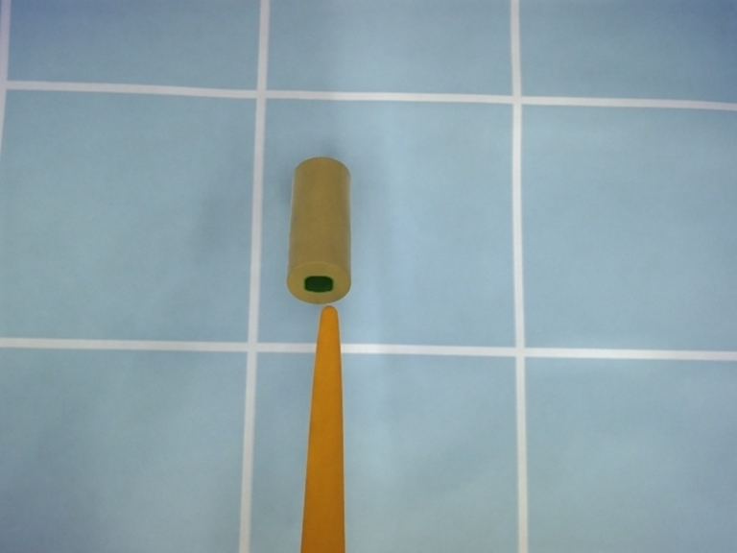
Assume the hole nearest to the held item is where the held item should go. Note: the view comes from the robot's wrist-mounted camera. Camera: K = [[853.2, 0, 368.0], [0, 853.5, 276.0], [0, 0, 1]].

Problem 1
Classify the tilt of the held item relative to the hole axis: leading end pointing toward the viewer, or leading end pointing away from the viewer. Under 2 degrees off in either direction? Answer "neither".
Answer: neither
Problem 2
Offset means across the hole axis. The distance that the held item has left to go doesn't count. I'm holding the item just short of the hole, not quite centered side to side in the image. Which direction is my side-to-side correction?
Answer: Leftward.
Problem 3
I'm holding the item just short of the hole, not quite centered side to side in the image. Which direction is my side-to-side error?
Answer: Rightward.
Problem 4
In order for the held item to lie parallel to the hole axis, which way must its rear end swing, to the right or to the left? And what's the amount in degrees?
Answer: 0 degrees
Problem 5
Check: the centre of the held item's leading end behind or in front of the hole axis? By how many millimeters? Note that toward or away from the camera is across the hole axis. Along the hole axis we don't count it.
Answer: behind, 2 mm
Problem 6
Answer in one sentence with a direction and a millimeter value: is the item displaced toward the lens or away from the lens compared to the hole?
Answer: It is displaced 2 mm away from the lens.
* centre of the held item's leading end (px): [329, 306]
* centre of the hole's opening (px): [318, 284]
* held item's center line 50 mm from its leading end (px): [324, 497]
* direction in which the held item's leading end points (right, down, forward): [-0.01, -0.77, 0.63]
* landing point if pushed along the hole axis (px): [329, 290]
